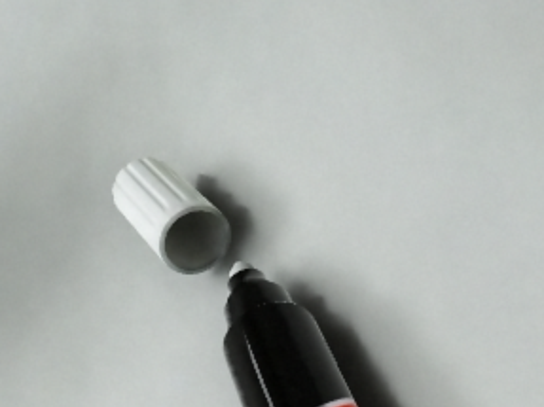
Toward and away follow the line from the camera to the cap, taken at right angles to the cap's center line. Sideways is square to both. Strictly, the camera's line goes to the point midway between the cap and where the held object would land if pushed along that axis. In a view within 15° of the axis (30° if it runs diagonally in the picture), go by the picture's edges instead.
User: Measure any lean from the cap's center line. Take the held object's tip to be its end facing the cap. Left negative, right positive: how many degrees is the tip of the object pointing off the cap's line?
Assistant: 13°
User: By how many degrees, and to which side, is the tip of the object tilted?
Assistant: 13° to the right
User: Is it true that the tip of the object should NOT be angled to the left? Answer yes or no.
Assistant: no
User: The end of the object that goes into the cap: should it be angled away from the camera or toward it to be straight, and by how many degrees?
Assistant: Away from the camera, 2°
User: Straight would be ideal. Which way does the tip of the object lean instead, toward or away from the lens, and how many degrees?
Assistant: Toward the lens, 2°
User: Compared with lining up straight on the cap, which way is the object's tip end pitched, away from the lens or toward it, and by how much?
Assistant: Toward the lens, 2°
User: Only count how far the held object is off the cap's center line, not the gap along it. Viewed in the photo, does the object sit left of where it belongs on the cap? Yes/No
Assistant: No
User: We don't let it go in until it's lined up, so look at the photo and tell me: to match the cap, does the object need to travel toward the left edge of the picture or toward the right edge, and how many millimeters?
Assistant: Toward the left edge, 2 mm
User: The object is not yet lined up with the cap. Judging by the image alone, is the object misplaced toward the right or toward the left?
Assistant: Toward the right
